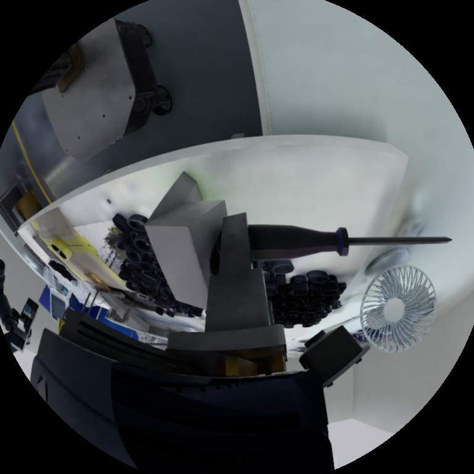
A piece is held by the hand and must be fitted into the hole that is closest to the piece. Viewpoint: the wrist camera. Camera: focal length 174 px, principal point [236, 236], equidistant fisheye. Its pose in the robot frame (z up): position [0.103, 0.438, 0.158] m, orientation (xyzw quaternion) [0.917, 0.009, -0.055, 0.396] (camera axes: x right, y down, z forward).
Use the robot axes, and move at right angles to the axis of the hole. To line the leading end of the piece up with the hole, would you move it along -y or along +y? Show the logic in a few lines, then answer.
Move toward the bottom of the picture ≈ 12.4 mm, along [-0.02, -0.62, 0.79]
Move to the far side ≈ 1.5 mm, along [0.29, -0.76, -0.58]
y: 12.4 × -0.62 + 1.5 × -0.76 = -8.8 mm
So: -y
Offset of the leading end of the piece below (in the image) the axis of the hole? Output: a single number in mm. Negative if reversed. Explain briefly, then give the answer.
Leading end at [222, 242], hole at [220, 258]
Gap along the axis ≈ 1.3 mm
Pushed straight in, it lands at [221, 242]
Its miss has a component of 15.9 px toward the top of the picture
Scale that way ≈ 1.28 px/mm
Offset = 15.9 / 1.28 = 12.4 mm
So: -12.4
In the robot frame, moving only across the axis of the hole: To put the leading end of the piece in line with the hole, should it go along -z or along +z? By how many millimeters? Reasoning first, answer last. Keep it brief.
Move toward the bottom of the picture ≈ 12.4 mm, along [-0.02, -0.62, 0.79]
Move to the far side ≈ 1.5 mm, along [0.29, -0.76, -0.58]
z: 12.4 × 0.79 + 1.5 × -0.58 = 8.9 mm
So: +z, 8.9 mm
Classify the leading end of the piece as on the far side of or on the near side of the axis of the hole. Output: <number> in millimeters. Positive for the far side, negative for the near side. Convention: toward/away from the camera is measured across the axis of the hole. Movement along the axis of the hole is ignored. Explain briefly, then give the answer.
Leading end at [222, 242], hole at [220, 258]
Gap along the axis ≈ 1.3 mm
Pushed straight in, it lands at [221, 242]
Its miss has a component of 0.9 px to the near side
Scale that way ≈ 0.59 px/mm
Offset = 0.9 / 0.59 = 1.5 mm
So: -1.5
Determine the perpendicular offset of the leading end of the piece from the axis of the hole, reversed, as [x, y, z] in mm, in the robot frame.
[0.1, -8.8, 8.9]
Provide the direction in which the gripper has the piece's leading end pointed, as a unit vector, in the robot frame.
[-0.95, -0.27, -0.17]
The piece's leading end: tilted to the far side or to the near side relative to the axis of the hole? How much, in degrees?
Far side, 2 degrees
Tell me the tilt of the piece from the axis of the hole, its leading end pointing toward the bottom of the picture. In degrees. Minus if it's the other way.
3
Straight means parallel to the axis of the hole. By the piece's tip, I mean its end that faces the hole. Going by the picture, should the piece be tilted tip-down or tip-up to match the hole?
tip-up
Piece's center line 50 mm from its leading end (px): [288, 242]
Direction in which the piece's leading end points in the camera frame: [-0.92, 0.01, 0.40]
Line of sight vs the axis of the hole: 63 degrees
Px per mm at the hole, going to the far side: 0.6
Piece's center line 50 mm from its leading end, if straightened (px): [288, 247]
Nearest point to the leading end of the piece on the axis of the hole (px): [222, 258]
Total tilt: 4 degrees
